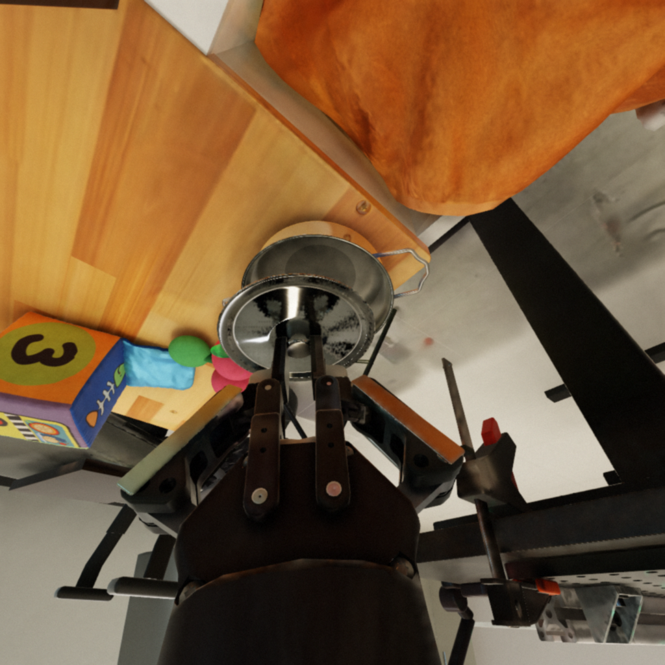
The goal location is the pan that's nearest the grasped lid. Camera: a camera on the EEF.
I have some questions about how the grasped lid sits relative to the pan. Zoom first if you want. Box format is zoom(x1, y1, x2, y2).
zoom(190, 80, 510, 400)
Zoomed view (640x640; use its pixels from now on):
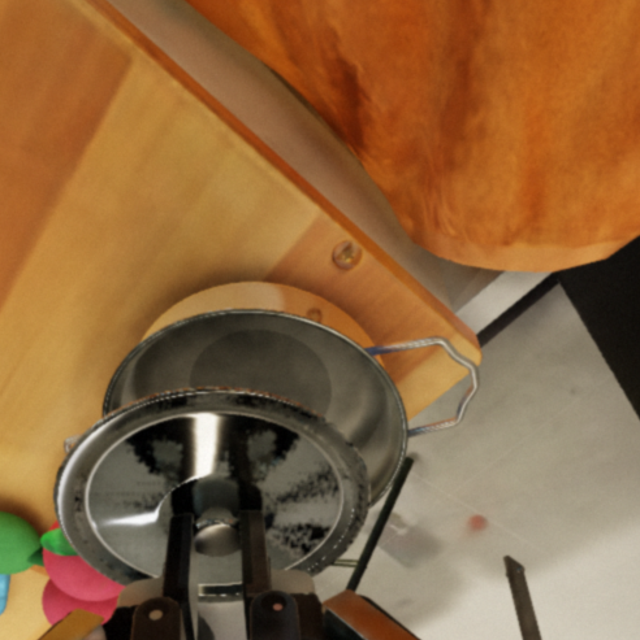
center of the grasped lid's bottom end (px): x=216, y=508
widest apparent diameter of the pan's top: 307 px
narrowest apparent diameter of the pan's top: 233 px
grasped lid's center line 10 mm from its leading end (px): x=217, y=532
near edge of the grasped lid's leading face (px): x=228, y=383
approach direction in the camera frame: [0.03, -0.73, 0.68]
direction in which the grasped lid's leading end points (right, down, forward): [-0.09, -0.73, 0.68]
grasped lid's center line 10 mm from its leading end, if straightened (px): x=213, y=532
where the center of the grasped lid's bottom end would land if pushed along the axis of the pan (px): x=222, y=470
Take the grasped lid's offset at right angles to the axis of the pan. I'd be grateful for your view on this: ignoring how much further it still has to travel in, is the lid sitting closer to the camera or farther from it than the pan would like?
farther
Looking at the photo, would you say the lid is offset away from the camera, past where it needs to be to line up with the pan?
Yes
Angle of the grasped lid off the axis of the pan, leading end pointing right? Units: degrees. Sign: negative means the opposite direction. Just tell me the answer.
-7
